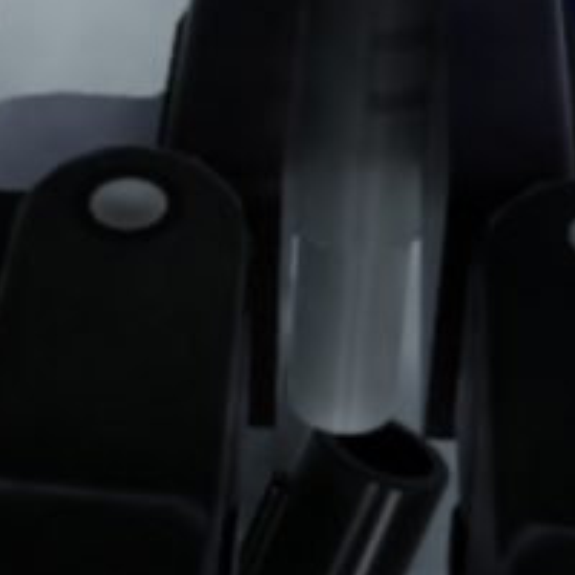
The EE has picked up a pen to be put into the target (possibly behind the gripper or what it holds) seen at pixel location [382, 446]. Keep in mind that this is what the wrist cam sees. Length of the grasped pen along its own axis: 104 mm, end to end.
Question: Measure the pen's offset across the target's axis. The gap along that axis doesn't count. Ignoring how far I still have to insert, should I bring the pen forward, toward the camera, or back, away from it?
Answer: I should bring it back.
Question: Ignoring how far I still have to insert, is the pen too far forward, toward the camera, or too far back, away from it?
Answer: It's too far forward.
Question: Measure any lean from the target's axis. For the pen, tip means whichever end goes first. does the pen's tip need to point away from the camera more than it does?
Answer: no
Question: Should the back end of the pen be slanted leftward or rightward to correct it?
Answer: It should be slanted rightward.
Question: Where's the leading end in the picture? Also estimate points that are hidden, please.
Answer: [342, 399]
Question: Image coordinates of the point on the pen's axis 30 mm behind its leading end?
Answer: [366, 70]
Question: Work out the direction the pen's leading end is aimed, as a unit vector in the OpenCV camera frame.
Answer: [0.02, 0.85, 0.52]
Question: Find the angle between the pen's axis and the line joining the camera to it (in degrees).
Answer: 51°
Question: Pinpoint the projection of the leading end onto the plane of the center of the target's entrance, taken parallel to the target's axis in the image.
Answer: [316, 456]
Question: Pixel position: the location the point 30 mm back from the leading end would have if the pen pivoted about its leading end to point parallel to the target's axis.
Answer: [490, 62]
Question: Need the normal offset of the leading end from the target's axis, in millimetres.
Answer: 8.2 mm
